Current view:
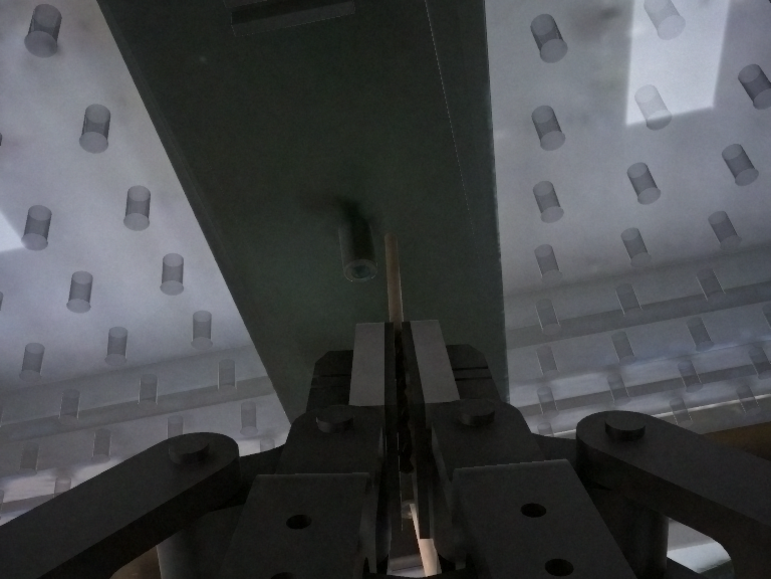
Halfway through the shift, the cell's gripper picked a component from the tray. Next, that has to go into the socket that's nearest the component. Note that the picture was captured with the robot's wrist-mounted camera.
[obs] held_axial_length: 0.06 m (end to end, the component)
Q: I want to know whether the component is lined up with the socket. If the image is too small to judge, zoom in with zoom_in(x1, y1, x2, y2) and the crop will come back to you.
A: zoom_in(210, 60, 590, 440)
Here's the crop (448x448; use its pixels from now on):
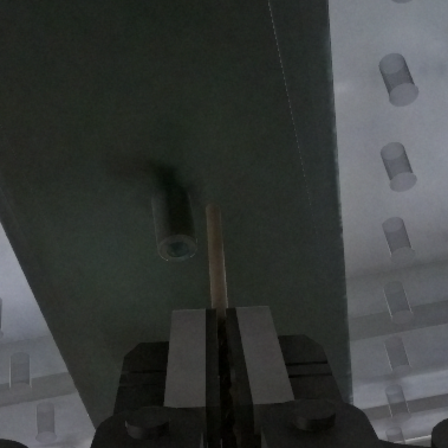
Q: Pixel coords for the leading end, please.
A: (213, 207)
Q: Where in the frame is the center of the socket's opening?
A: (177, 249)
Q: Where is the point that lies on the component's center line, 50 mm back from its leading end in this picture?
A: (227, 428)
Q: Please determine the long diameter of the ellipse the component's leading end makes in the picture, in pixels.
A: 14 px
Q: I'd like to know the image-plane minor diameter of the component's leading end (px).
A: 11 px
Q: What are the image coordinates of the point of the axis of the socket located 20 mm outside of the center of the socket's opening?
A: (189, 330)
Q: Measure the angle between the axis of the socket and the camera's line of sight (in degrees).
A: 49°
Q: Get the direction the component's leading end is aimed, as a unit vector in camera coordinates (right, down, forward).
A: [-0.04, -0.65, 0.76]
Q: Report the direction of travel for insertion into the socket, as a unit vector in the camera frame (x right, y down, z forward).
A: [-0.12, -0.76, 0.64]
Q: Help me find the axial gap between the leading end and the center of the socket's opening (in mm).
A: 9.8 mm
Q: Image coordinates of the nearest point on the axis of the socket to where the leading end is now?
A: (183, 288)
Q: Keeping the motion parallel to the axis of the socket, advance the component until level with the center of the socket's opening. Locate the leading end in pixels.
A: (206, 168)
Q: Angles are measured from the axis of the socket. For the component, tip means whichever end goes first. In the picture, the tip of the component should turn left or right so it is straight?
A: left
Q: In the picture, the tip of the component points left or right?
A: right
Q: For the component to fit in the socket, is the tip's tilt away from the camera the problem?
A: Yes
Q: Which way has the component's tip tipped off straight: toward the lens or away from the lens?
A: Away from the lens, by 10°.
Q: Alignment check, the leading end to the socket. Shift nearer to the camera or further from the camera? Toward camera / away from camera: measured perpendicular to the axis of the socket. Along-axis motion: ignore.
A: Further
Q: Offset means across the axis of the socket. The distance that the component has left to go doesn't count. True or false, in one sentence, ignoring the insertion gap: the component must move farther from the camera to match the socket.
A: True, it must move farther from the camera.
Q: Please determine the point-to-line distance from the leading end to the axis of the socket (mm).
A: 22.2 mm
